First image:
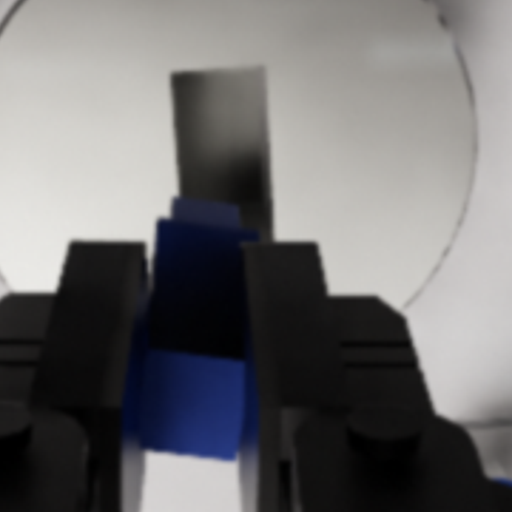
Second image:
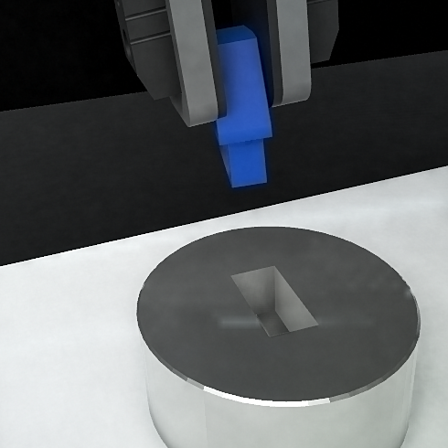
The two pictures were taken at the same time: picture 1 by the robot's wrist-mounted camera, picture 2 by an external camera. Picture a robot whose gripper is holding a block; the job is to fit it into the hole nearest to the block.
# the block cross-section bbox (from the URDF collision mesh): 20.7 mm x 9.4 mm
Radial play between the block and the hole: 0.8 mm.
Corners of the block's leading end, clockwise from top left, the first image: [172, 195], [238, 205], [210, 372], [146, 363]
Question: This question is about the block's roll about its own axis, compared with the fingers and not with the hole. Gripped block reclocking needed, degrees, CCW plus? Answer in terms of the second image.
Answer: +8°
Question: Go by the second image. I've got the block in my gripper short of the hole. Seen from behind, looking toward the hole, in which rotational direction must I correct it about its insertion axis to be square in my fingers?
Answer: Counter-clockwise
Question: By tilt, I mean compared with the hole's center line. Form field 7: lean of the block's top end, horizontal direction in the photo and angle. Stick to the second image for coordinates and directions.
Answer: Left, 4°
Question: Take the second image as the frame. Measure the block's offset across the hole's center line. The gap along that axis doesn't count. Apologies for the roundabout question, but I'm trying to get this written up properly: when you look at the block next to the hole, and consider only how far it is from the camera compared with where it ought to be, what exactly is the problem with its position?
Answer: It's too close to the camera
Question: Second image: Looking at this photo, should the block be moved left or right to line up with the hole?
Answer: It should be moved right.
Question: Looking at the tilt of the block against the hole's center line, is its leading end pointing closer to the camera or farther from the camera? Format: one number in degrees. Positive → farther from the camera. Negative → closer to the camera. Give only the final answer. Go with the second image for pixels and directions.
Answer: -1
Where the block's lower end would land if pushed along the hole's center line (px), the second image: [246, 303]
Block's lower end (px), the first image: [191, 285]
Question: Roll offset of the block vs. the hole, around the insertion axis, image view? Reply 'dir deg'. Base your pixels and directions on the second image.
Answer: cw 12
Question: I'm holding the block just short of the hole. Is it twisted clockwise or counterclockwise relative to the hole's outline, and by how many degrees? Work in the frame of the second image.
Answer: Clockwise, 12 degrees.
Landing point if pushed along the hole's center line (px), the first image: [173, 160]
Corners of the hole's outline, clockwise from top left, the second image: [230, 275], [274, 265], [318, 324], [269, 337]
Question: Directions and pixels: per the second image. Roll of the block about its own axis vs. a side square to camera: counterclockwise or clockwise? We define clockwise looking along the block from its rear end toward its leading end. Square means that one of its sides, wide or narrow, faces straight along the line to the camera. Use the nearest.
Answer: Counterclockwise
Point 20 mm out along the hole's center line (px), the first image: [238, 225]
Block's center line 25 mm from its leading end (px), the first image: [192, 400]
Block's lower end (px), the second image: [241, 163]
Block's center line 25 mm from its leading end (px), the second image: [228, 40]
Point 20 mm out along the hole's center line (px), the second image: [271, 222]
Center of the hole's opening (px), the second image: [272, 298]
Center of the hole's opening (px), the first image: [223, 159]
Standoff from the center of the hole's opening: 34.8 mm
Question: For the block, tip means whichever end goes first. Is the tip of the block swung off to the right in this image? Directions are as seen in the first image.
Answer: Yes.
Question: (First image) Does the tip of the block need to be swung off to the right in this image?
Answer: No.
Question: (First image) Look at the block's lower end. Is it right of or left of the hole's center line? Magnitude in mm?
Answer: Left, 5.8 mm
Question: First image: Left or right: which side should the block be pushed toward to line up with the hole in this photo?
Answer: right
